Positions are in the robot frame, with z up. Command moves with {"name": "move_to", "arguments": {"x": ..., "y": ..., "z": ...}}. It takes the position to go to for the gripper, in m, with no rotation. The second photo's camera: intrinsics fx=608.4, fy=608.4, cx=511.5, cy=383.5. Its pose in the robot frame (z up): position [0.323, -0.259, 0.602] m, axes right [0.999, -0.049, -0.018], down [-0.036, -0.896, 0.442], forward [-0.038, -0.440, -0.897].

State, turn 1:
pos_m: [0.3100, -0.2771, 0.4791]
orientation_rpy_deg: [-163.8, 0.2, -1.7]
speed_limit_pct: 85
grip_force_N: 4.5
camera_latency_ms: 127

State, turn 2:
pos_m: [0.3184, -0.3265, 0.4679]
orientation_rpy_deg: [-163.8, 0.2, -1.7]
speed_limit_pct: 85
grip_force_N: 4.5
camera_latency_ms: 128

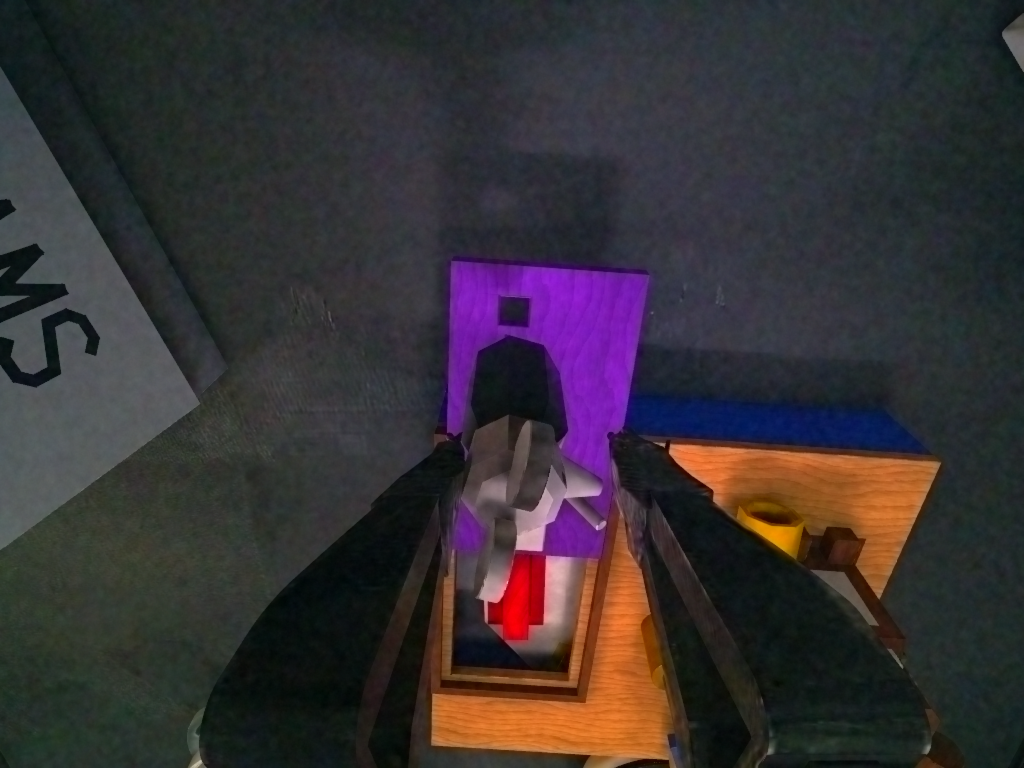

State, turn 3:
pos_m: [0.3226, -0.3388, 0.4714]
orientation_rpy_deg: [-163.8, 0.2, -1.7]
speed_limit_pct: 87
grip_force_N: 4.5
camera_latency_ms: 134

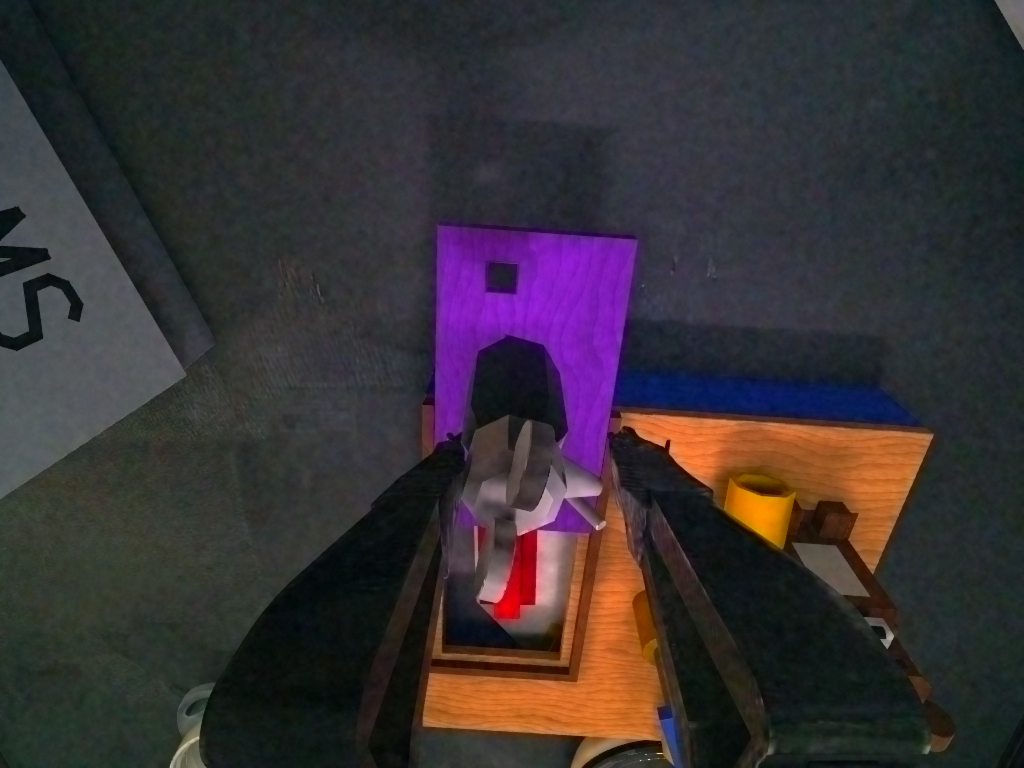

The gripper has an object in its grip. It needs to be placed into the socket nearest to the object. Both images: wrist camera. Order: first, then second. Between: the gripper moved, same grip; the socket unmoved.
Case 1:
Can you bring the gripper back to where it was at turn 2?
{"name": "move_to", "arguments": {"x": 0.3184, "y": -0.3265, "z": 0.4679}}

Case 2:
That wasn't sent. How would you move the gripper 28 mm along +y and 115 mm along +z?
{"name": "move_to", "arguments": {"x": 0.3226, "y": -0.3108, "z": 0.5864}}
